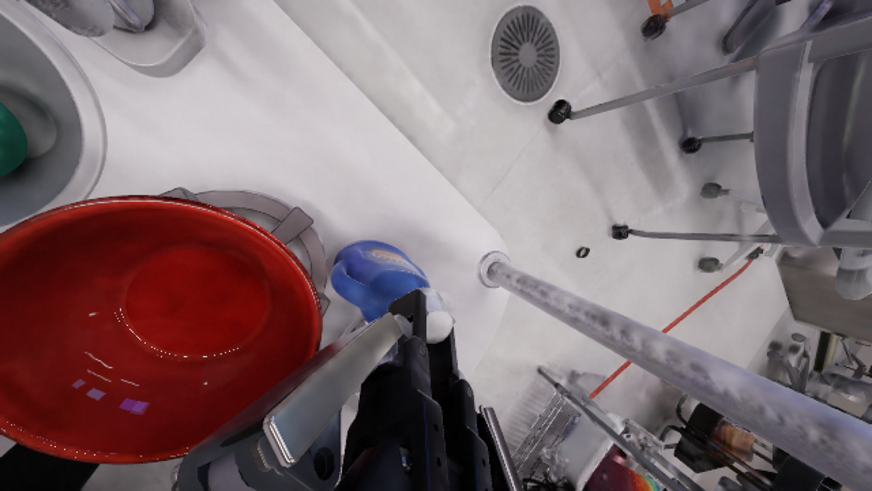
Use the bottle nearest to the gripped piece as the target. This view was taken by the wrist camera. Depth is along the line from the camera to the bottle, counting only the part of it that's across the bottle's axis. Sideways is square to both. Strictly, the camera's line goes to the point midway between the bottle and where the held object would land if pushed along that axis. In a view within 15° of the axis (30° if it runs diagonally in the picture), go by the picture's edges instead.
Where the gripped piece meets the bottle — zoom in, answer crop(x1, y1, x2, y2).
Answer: crop(360, 220, 500, 360)
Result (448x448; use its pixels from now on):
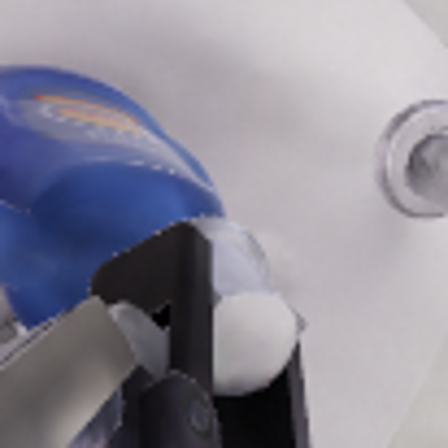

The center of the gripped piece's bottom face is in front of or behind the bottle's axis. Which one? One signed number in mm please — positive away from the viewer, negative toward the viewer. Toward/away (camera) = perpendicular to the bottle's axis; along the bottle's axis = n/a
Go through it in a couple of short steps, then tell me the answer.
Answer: Leading end at (197, 280), bottle at (139, 291)
Gap along the axis ≈ 14.4 mm
Pushed straight on, it lands at (173, 250)
Its miss has a component of 12.0 px toward the viewer
Scale that way ≈ 4.32 px/mm
Offset = 12.0 / 4.32 = 2.8 mm
Final answer: -2.8

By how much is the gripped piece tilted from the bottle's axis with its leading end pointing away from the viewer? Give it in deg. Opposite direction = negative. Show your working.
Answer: Leading end at (197, 280)
20 mm back along its center line: (236, 333)
If it were straight, that would be at (237, 330)
The difference has a component of 2.8 px away from the viewer
At about 4.94 px/mm, that's 2.8 / 4.94 = 0.6 mm
Its back end leans asin(0.6 / 20) = 2° that way, so its leading end points toward the viewer
Final answer: -2

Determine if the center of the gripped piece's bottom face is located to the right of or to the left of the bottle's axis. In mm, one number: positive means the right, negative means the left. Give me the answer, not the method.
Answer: 10.2

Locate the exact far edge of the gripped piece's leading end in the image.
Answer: (229, 326)

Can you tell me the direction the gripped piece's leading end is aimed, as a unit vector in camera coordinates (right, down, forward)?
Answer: [-0.38, -0.25, 0.89]

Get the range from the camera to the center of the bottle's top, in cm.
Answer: 18.7 cm

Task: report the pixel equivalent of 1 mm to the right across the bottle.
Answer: 5.1

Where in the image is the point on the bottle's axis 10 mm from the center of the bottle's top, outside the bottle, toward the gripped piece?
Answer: (153, 313)

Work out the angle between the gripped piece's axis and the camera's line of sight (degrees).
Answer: 34°
